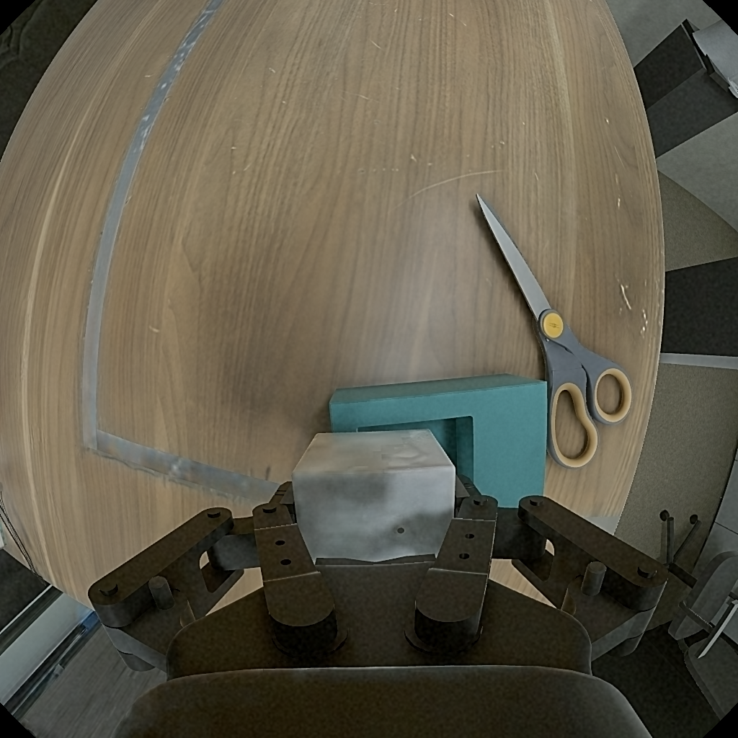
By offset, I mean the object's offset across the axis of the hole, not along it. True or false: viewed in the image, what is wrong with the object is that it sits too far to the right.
False
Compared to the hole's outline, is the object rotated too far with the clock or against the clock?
with
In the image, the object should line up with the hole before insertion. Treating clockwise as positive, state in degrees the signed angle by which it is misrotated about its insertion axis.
+2°
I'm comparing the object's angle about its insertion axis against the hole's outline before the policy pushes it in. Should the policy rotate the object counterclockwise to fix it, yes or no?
Yes.
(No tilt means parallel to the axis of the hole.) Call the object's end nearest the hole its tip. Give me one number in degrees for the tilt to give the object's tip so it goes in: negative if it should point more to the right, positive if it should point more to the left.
+2°
